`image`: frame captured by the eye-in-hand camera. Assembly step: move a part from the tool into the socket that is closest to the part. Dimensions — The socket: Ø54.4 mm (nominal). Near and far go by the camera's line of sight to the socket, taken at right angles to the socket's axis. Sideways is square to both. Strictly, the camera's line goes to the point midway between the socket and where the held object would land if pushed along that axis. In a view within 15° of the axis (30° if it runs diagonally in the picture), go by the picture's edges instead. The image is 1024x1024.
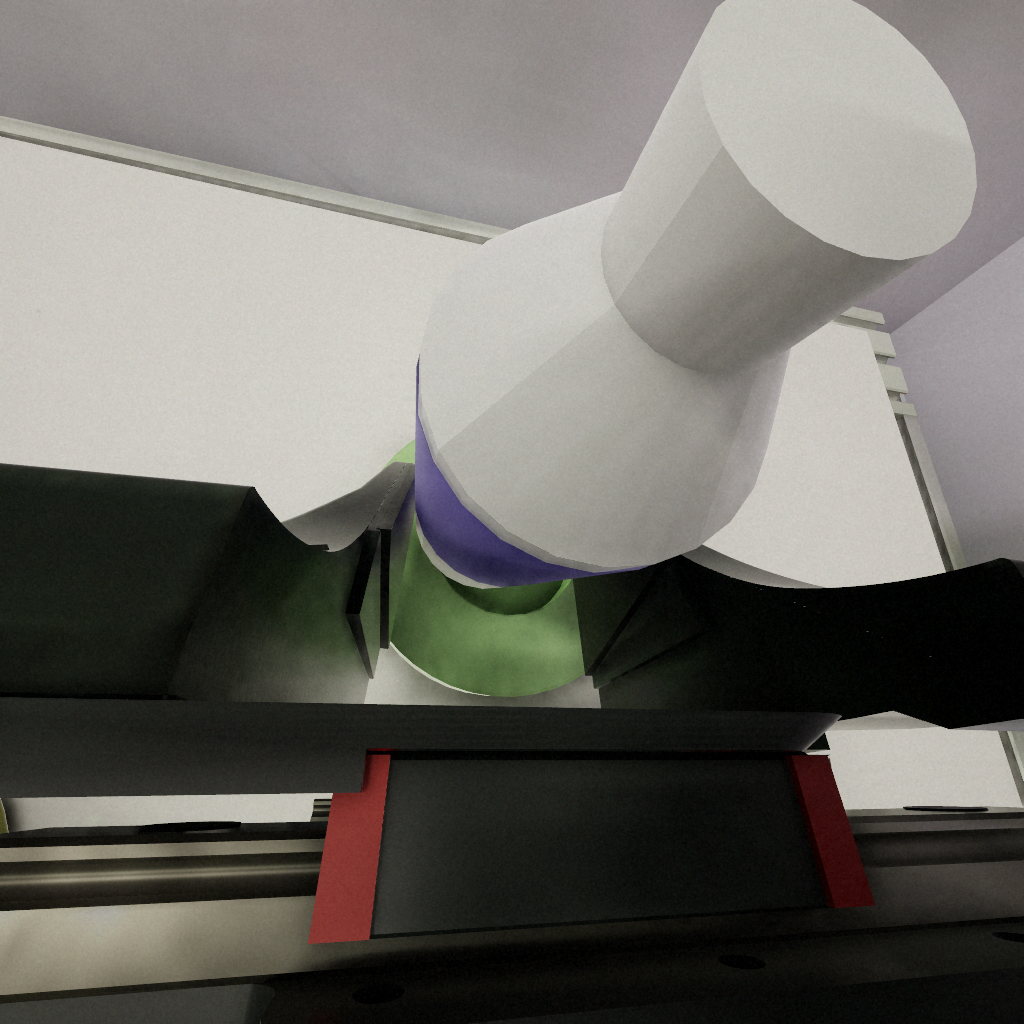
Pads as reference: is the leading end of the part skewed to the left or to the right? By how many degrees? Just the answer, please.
1° left

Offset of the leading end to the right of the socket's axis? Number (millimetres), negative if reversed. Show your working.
Leading end at (487, 517), socket at (508, 540)
Gap along the axis ≈ 8.2 mm
Pushed straight in, it lands at (483, 525)
Its miss has a component of 29.2 px to the left
Scale that way ≈ 2.69 px/mm
Offset = 29.2 / 2.69 = 10.9 mm
Answer: -10.9

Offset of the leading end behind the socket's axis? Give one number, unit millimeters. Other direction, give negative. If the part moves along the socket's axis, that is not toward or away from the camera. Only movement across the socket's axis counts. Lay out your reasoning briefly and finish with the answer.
Leading end at (487, 517), socket at (508, 540)
Gap along the axis ≈ 8.2 mm
Pushed straight in, it lands at (483, 525)
Its miss has a component of 1.2 px away from the viewer
Scale that way ≈ 2.52 px/mm
Offset = 1.2 / 2.52 = 0.5 mm
Answer: 0.5

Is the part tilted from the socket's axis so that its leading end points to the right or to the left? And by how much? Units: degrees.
5° left

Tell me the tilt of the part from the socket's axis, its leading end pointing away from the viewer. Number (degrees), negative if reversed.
9
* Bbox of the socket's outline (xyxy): [433, 473, 578, 615]
